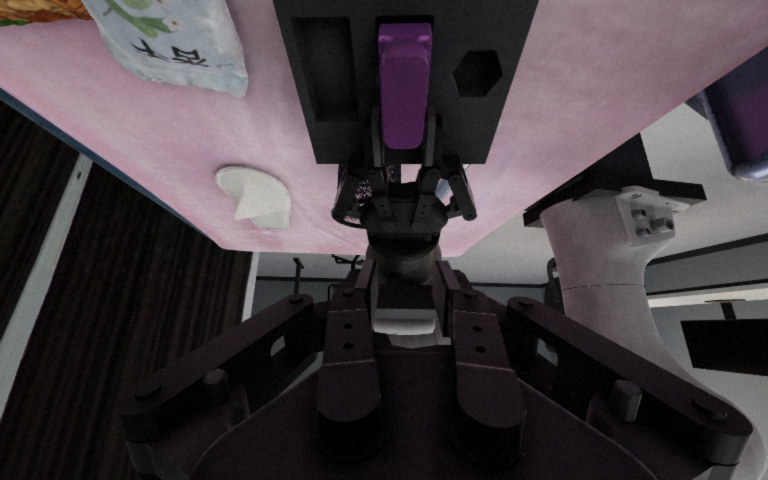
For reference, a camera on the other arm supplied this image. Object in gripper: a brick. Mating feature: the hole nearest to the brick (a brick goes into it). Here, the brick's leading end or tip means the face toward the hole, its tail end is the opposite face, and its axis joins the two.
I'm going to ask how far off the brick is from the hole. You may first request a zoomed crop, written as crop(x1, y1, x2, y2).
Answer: crop(300, 0, 510, 210)
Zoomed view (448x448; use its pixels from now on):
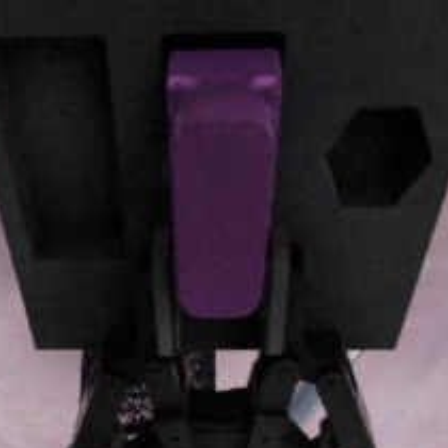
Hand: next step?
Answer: It's lined up and straight, so guide it straight in.
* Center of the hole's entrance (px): (218, 162)
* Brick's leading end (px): (221, 168)
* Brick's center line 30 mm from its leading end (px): (221, 219)
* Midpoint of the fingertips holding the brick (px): (220, 259)
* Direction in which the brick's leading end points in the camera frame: [0.04, -0.81, 0.59]
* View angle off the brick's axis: 25°
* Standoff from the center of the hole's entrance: 2 mm
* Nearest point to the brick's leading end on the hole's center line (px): (218, 164)
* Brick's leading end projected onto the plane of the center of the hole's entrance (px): (221, 166)
